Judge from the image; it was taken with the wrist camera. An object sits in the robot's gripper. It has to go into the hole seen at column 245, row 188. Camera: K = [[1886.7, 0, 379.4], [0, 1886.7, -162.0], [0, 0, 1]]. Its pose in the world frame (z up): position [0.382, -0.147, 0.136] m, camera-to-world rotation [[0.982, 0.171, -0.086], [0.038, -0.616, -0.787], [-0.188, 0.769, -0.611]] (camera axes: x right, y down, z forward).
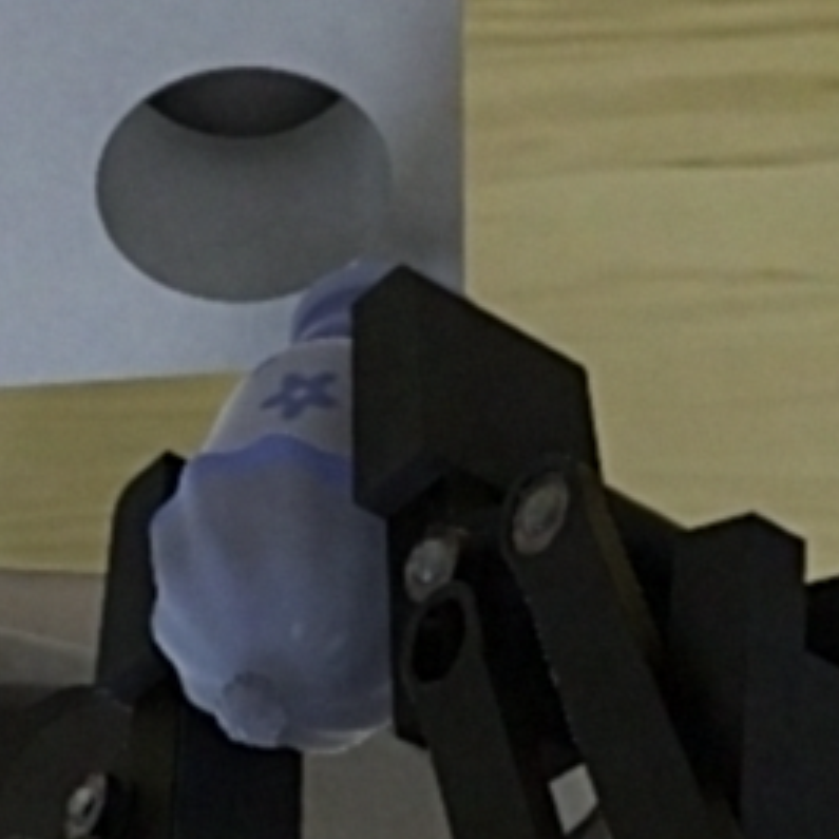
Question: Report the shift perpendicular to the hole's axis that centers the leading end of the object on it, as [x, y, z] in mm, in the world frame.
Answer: [-13.7, 8.9, -0.7]
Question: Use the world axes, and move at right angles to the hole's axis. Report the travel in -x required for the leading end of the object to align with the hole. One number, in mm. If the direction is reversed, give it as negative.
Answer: 13.7
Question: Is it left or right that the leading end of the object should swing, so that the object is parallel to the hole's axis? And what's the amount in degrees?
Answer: left, 19°
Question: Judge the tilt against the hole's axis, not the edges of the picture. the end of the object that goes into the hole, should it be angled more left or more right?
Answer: left
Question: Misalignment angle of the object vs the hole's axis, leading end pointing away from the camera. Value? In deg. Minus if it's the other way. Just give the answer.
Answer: 7
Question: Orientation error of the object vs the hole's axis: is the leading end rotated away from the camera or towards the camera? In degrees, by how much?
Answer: away, 7°
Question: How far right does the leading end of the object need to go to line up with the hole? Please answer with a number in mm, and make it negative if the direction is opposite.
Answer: -12.8
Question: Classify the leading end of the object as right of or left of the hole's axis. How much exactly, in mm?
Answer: right, 12.8 mm
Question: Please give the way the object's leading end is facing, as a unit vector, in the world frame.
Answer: [0.12, -0.48, -0.87]
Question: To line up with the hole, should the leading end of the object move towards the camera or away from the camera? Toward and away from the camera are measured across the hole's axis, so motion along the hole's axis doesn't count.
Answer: towards
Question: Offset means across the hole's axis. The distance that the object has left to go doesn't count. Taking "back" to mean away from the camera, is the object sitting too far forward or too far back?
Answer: too far back
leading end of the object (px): (399, 358)
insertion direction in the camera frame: [-0.06, -0.47, 0.88]
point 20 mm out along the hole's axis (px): (245, 346)
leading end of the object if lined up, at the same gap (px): (245, 276)
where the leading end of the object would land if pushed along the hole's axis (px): (390, 268)
